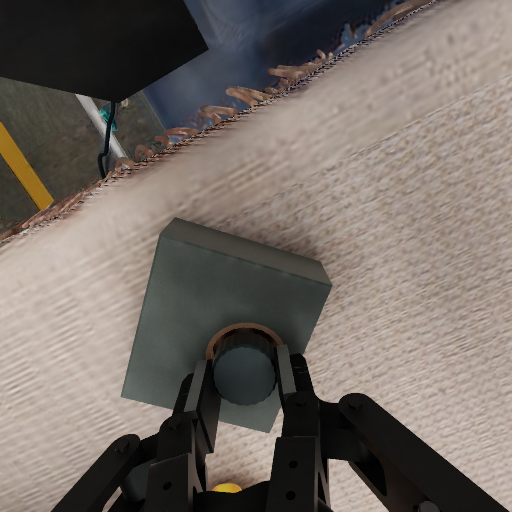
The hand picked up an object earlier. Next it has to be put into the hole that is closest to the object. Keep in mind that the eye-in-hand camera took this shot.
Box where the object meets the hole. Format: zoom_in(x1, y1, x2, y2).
zoom_in(180, 300, 300, 420)
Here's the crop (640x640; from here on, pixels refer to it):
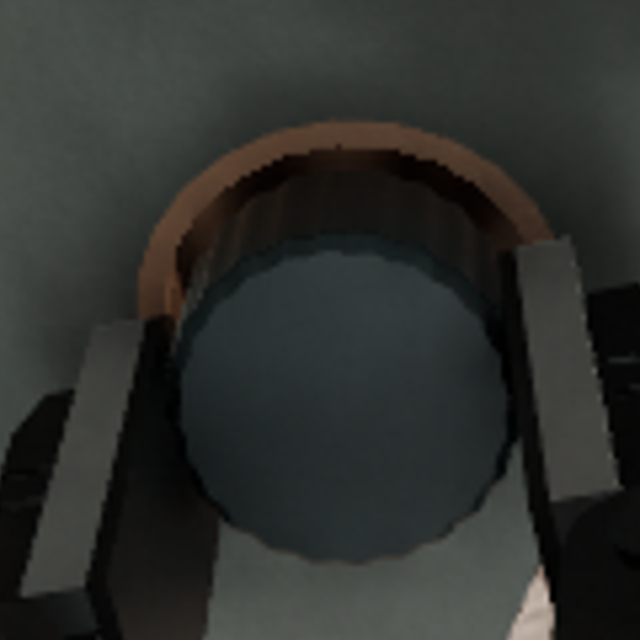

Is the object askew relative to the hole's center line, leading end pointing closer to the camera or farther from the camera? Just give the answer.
Farther

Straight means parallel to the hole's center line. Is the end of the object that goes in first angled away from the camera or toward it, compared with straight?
away

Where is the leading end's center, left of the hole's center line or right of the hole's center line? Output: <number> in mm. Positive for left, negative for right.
0

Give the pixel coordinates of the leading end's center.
(351, 330)

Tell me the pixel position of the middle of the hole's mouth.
(353, 311)

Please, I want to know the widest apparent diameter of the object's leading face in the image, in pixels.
339 px

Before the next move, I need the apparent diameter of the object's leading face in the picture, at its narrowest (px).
317 px

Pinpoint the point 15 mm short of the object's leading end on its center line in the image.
(343, 407)

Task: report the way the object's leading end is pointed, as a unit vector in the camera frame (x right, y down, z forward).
[0.02, -0.15, 0.99]

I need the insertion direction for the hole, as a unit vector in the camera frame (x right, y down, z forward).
[-0.01, -0.33, 0.94]

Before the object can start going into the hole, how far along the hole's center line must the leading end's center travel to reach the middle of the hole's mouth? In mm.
3 mm

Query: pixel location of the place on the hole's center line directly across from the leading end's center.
(352, 333)

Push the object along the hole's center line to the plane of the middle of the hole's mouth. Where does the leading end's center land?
(352, 308)

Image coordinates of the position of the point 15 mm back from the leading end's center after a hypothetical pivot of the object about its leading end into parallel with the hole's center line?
(347, 436)
